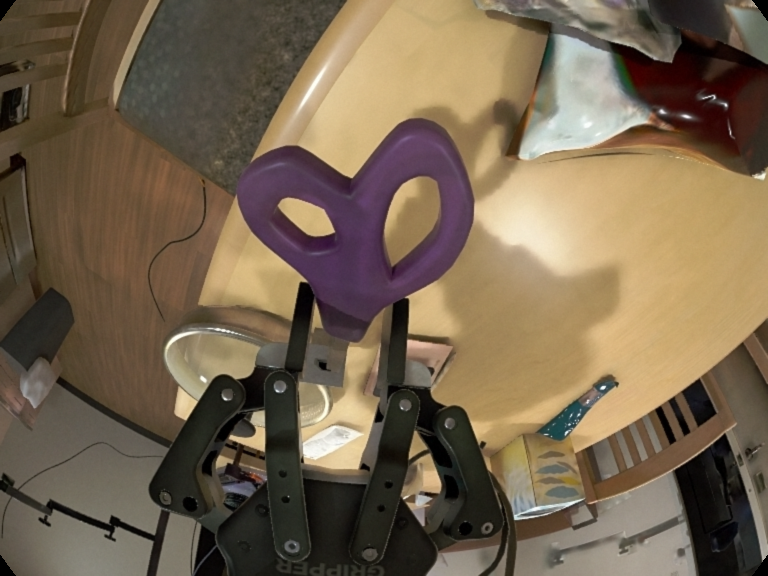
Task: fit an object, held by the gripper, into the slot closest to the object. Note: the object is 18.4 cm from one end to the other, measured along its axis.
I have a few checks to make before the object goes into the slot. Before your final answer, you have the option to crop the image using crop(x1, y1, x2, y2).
crop(290, 320, 390, 420)
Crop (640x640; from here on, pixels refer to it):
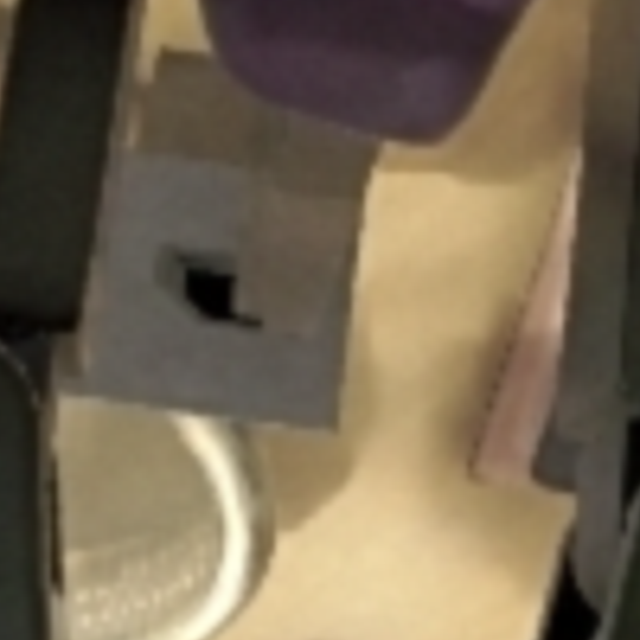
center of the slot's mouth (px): [229, 290]
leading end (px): [275, 322]
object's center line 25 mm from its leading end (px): [288, 246]
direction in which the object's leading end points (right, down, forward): [-0.19, 0.53, 0.83]
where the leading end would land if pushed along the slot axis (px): [277, 326]
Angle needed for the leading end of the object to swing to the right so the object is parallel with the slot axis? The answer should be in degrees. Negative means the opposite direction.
3.7
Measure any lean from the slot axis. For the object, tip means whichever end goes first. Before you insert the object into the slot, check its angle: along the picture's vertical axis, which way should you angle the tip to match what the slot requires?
Up
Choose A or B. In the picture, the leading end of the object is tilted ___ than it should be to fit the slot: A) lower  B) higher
A
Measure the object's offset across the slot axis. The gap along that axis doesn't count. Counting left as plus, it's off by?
-5.6 mm
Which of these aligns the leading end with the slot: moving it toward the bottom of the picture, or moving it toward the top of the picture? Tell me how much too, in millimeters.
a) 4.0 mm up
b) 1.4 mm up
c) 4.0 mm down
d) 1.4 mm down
a
